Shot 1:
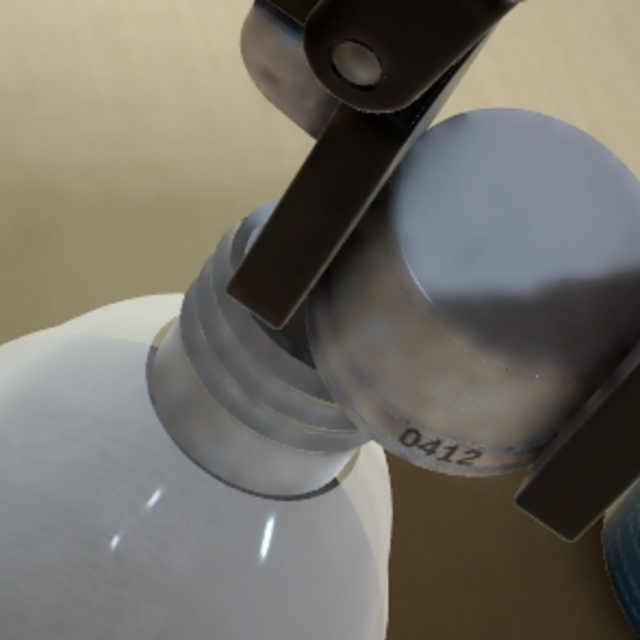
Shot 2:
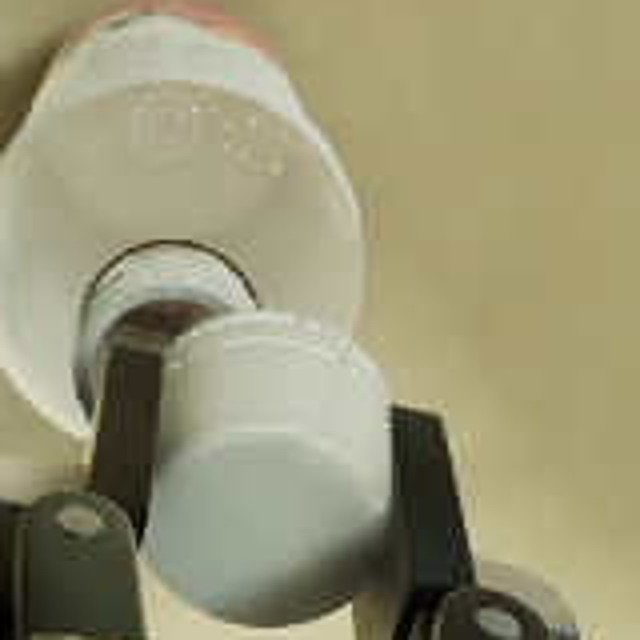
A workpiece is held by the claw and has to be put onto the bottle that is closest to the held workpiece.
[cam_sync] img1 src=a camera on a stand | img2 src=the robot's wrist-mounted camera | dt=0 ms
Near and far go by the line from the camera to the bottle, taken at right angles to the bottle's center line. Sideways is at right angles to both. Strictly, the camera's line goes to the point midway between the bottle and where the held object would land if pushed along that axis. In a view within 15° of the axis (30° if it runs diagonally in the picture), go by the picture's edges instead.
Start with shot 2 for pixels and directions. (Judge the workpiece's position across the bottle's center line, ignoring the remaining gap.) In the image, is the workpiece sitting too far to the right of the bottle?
Yes
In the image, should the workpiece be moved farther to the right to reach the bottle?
No
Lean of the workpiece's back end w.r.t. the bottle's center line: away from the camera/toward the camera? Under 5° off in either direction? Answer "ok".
away
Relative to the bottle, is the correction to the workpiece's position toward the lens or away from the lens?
Toward the lens
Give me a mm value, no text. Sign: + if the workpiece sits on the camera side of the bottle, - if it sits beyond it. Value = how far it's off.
-4.7
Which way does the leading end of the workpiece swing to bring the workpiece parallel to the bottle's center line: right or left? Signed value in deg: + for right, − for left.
-6
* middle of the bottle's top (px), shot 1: (336, 289)
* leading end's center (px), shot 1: (450, 335)
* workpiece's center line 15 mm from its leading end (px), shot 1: (502, 271)
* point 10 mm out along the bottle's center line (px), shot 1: (378, 231)
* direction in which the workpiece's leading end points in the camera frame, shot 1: [-0.25, 0.46, 0.85]
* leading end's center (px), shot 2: (265, 415)
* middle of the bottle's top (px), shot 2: (171, 377)
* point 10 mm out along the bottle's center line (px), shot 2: (171, 403)
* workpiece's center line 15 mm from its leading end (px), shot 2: (263, 488)
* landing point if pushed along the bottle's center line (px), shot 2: (262, 402)
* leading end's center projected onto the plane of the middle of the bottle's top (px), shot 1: (429, 361)
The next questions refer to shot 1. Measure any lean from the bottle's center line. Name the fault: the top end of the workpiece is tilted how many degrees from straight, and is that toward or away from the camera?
16 degrees toward the camera
